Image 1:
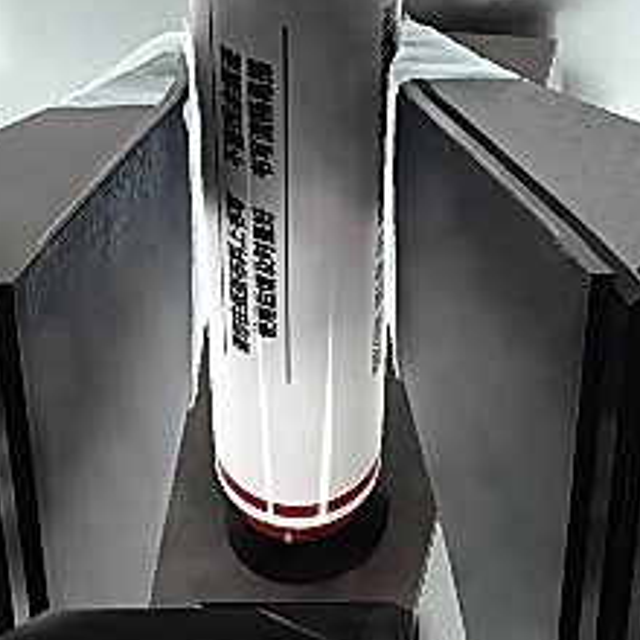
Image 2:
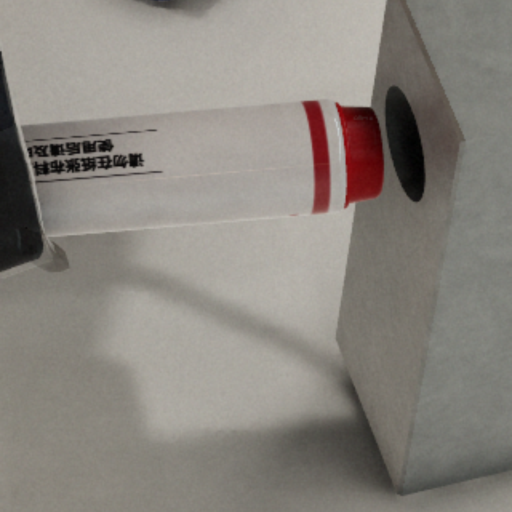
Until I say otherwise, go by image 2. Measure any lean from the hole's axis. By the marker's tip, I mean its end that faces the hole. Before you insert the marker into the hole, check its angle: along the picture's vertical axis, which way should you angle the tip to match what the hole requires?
Up
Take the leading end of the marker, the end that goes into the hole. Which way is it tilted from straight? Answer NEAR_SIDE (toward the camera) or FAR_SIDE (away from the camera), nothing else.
NEAR_SIDE
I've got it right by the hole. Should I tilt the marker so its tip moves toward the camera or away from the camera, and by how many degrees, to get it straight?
Tip away from the camera, 6°
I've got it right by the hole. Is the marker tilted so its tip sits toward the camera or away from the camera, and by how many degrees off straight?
Tip toward the camera, 6°
